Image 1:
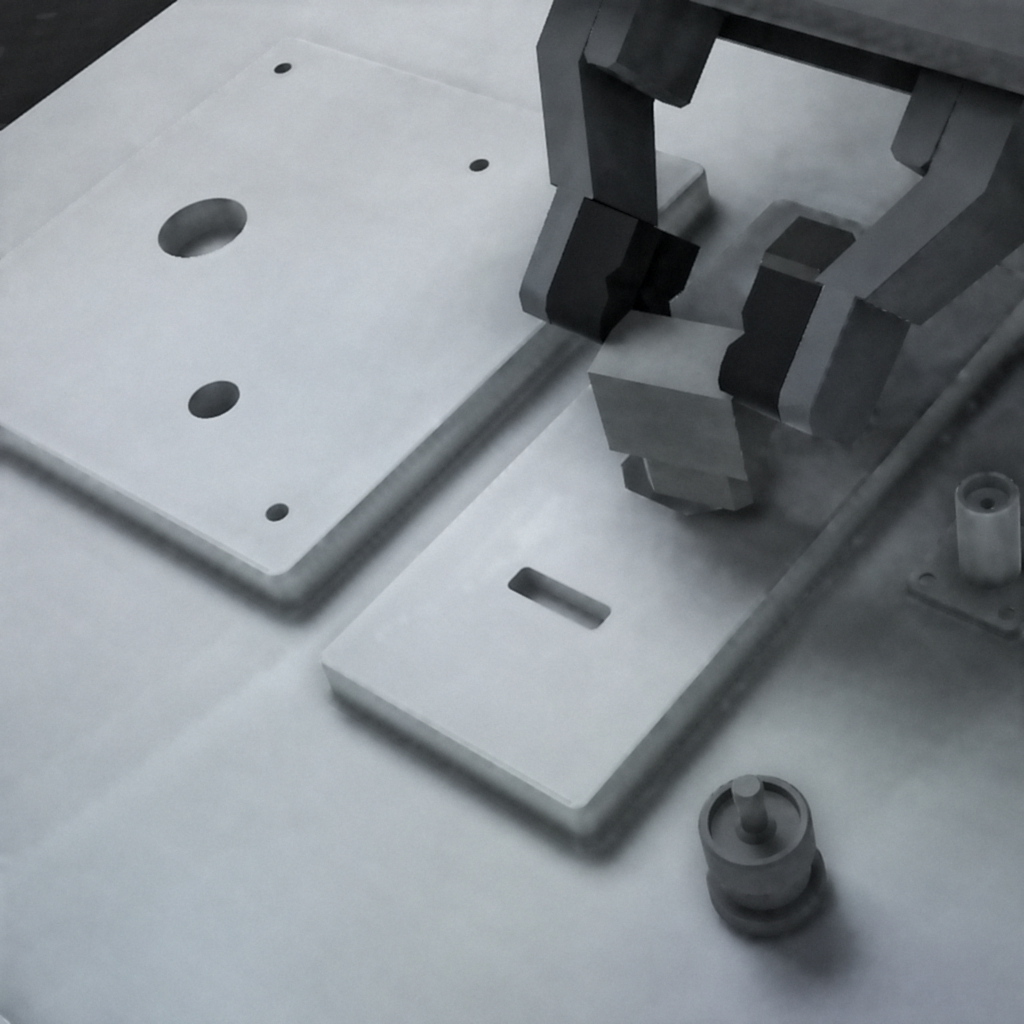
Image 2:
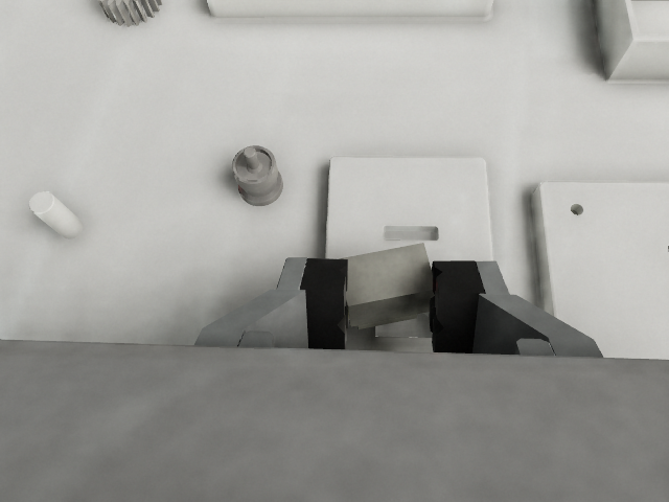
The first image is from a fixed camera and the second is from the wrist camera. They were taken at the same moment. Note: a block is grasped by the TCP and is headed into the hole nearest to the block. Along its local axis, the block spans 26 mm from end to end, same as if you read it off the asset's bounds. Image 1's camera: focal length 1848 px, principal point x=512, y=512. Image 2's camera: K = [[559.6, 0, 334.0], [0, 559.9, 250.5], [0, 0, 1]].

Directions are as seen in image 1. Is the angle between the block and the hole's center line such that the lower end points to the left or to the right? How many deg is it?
1° right
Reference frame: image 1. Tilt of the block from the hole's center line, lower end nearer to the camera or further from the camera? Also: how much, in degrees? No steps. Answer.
3° further
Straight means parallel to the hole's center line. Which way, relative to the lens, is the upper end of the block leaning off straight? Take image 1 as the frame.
Toward the lens
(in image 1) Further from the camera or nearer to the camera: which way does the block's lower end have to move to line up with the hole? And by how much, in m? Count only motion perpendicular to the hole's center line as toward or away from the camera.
0.0059 m further
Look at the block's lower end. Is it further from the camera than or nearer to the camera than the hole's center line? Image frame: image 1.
nearer
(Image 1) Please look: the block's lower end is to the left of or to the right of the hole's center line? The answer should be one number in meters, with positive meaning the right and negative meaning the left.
0.0041
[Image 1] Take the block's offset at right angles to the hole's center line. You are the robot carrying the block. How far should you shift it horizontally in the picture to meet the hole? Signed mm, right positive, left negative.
-4.1 mm
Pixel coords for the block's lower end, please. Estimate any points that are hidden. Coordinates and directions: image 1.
x=705, y=480
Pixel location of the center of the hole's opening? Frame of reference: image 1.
x=676, y=479
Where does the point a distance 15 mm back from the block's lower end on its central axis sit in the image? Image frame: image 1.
x=689, y=410
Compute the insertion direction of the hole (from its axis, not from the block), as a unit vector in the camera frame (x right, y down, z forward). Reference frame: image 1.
[0.21, 0.68, 0.70]
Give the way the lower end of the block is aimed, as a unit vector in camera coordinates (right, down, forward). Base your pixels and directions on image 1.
[0.23, 0.63, 0.74]
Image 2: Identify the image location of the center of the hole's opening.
x=408, y=319
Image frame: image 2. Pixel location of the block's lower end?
x=384, y=310
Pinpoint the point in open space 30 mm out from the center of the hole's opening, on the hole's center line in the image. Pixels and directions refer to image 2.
x=419, y=286
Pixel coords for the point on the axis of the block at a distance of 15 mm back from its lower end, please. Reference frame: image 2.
x=385, y=290
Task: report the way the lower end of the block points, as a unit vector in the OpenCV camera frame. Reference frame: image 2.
[0.06, 0.42, 0.90]
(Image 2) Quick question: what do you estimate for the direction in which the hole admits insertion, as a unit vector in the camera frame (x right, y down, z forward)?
[0.04, 0.37, 0.93]
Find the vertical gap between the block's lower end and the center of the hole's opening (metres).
0.0044
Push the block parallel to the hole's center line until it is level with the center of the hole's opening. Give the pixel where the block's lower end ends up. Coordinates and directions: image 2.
x=383, y=314
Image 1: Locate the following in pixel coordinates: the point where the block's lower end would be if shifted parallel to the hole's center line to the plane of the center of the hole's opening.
x=709, y=501
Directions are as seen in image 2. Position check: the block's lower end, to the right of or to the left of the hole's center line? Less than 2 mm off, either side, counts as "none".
left
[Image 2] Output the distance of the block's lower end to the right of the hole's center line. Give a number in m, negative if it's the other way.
-0.0072
